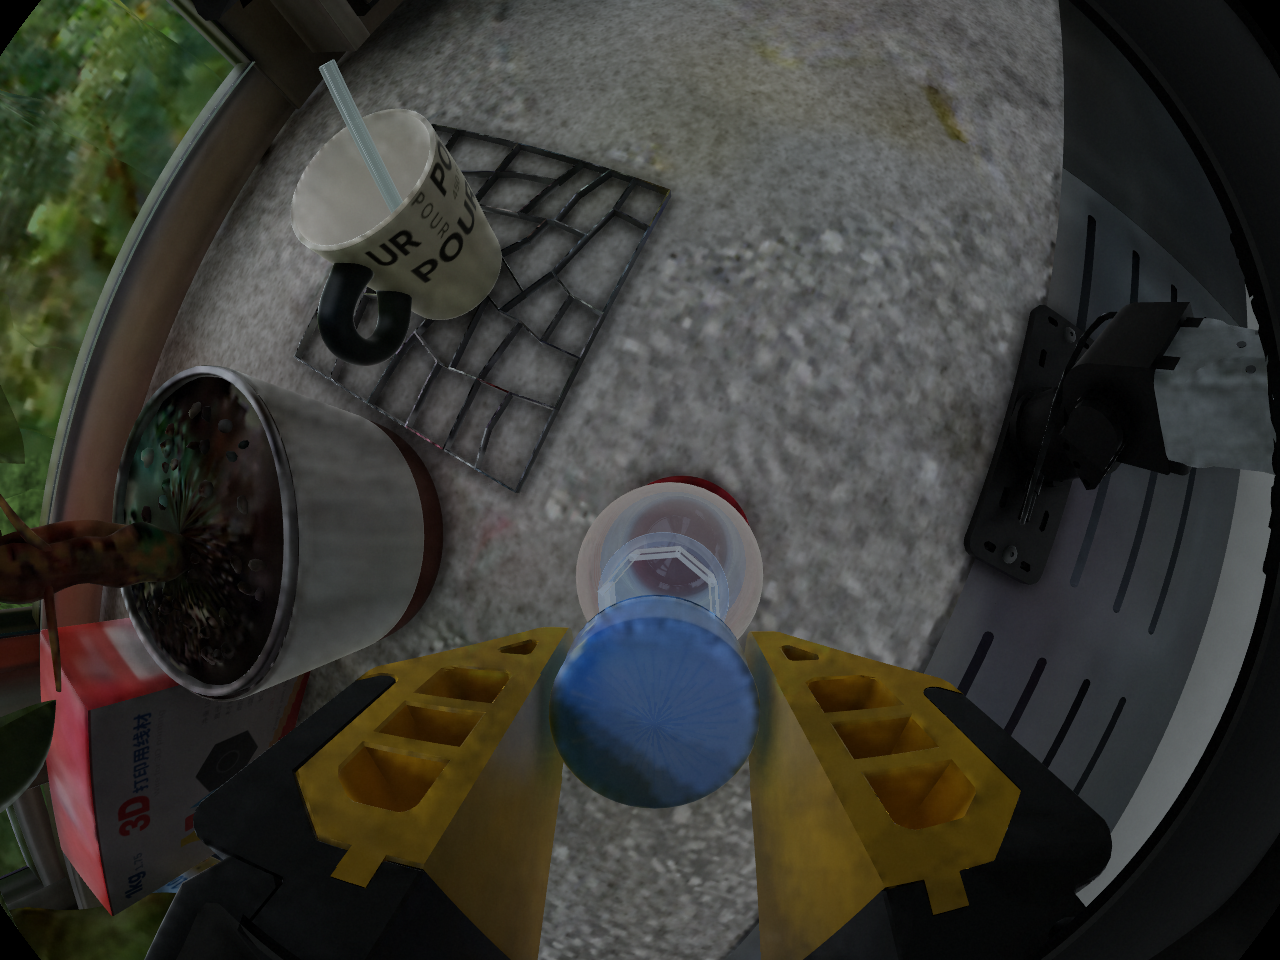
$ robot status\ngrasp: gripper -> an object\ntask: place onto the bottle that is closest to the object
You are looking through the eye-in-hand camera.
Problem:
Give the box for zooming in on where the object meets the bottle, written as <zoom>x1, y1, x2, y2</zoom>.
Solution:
<zoom>530, 470, 900, 840</zoom>
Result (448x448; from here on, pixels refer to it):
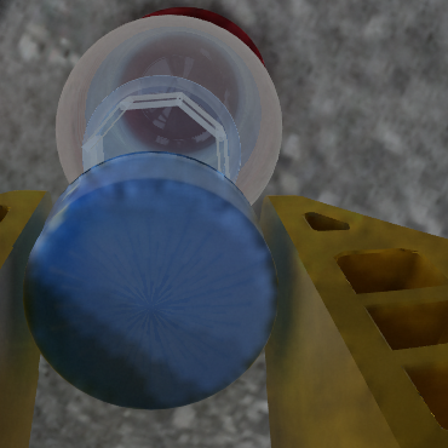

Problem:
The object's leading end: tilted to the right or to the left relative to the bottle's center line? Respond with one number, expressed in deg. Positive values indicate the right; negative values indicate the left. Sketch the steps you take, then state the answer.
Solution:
Leading end at (152, 257)
10 mm back along its center line: (151, 281)
If it were straight, that would be at (147, 280)
The difference has a component of 3.9 px to the right
At about 7.67 px/mm, that's 3.9 / 7.67 = 0.5 mm
Its tail end leans asin(0.5 / 10) = 3° that way, so its leading end points to the left
So: -3

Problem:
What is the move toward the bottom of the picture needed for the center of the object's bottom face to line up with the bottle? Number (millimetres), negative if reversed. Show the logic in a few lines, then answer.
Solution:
Leading end at (152, 257), bottle at (155, 172)
Gap along the axis ≈ 18.1 mm
Pushed straight on, it lands at (158, 225)
Its miss has a component of 53.1 px toward the bottom of the picture
Scale that way ≈ 5.61 px/mm
Offset = 53.1 / 5.61 = 9.5 mm
So: -9.5

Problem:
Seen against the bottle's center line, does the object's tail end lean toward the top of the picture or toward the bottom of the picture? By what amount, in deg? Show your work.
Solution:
Leading end at (152, 257)
10 mm back along its center line: (151, 281)
If it were straight, that would be at (147, 280)
The difference has a component of 0.7 px toward the bottom of the picture
At about 7.01 px/mm, that's 0.7 / 7.01 = 0.1 mm
Its tail end leans asin(0.1 / 10) = 1° that way, so its leading end points toward the top of the picture
So: 1 degree down
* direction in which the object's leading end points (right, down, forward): [0.04, 0.06, 1.00]
